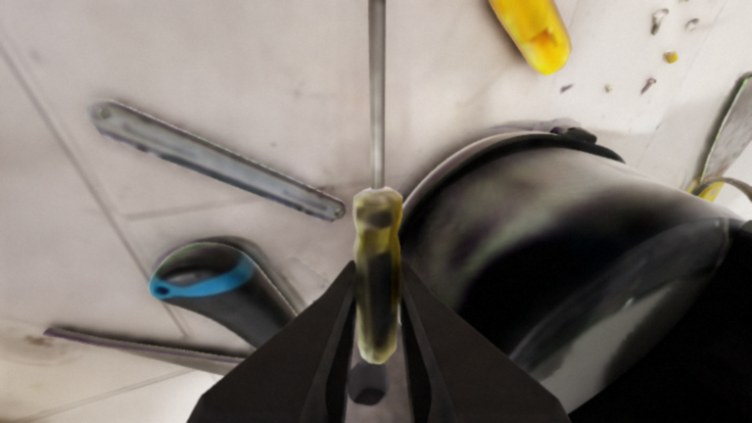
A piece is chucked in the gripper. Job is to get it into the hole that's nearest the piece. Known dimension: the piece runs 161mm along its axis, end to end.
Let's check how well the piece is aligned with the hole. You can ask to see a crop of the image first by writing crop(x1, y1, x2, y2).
crop(260, 203, 480, 423)
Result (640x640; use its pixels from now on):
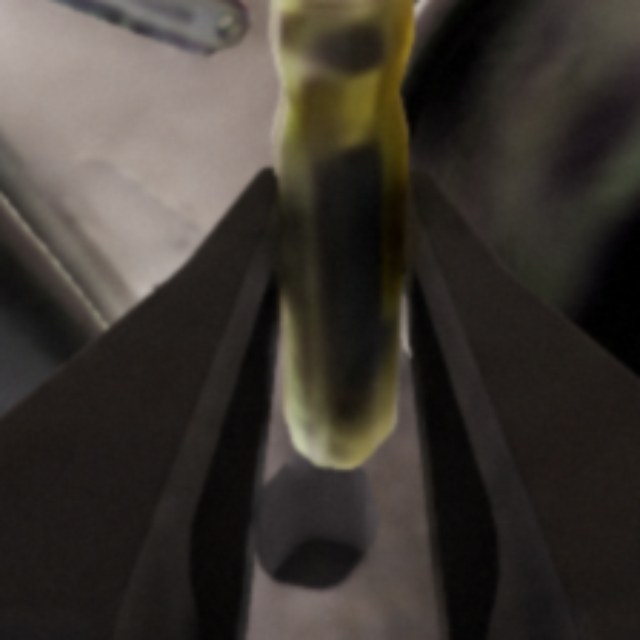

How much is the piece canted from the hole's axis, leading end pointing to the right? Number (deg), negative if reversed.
-1.3

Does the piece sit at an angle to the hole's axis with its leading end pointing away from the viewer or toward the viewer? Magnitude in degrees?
8.0 degrees toward

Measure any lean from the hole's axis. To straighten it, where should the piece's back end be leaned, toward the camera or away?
It should be leaned toward the camera.

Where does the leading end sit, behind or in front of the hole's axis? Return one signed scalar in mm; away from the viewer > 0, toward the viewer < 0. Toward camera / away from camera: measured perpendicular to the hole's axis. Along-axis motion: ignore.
+6

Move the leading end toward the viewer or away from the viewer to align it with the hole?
Toward
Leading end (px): (340, 438)
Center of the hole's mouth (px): (314, 515)
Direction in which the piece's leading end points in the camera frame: [0.00, 0.92, 0.38]
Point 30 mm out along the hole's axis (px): (308, 417)

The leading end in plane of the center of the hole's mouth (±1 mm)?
No
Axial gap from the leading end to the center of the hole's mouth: 13 mm
